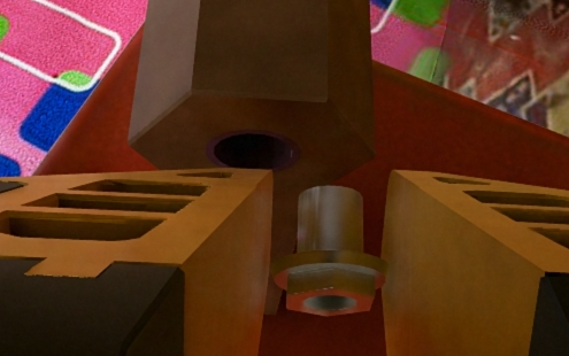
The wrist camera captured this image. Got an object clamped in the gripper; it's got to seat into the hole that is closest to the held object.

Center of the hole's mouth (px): [253, 152]
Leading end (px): [330, 198]
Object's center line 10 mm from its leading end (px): [330, 278]
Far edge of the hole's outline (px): [254, 170]
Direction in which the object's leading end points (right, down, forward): [0.00, -0.84, 0.55]
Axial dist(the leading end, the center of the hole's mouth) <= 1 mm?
No
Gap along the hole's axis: 6.1 mm
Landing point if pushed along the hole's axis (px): [330, 153]
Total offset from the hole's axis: 9.9 mm
